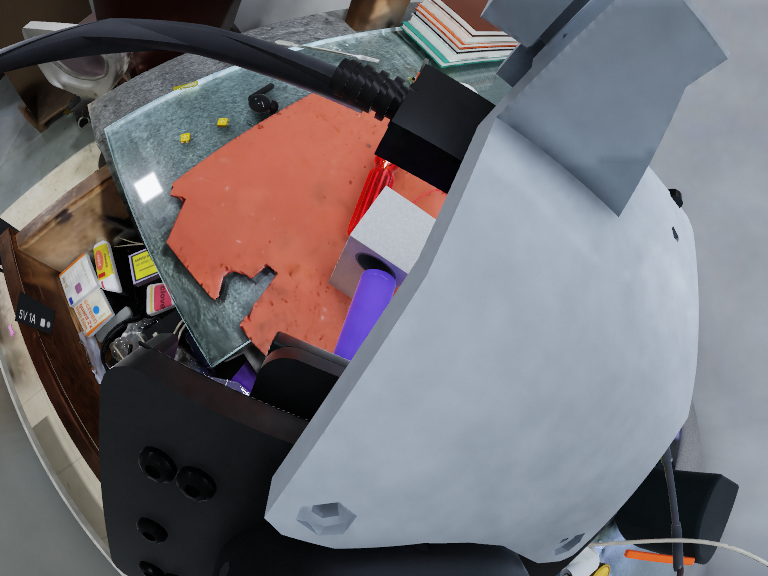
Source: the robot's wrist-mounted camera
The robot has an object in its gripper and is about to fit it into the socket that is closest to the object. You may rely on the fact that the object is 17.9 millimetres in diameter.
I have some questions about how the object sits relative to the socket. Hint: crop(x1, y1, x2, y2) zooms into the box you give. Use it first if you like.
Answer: crop(280, 230, 420, 370)
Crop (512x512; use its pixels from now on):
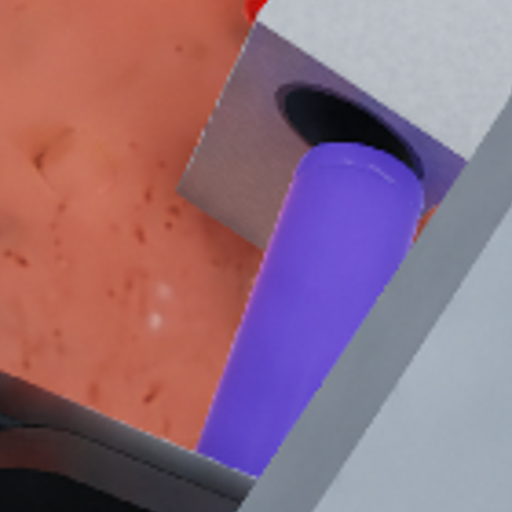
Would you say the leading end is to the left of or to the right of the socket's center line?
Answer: Right
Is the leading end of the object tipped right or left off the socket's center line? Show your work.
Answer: Leading end at (362, 179)
30 mm back along its center line: (300, 370)
If it were straight, that would be at (248, 363)
The difference has a component of 46.0 px right
At about 7.9 px/mm, that's 46.0 / 7.9 = 5.8 mm
Its back end leans asin(5.8 / 30) = 11° that way, so its leading end points left
Answer: Left
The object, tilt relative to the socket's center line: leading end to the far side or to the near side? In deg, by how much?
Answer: Far side, 14°
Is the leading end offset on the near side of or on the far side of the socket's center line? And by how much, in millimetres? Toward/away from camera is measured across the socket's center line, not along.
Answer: Far side, 3.7 mm
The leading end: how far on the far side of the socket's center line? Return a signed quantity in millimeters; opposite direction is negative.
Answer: 3.7
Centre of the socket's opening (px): (348, 137)
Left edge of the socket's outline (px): (284, 97)
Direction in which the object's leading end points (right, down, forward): [0.25, -0.80, 0.54]
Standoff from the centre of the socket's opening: 2.7 mm
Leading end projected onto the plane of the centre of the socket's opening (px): (371, 164)
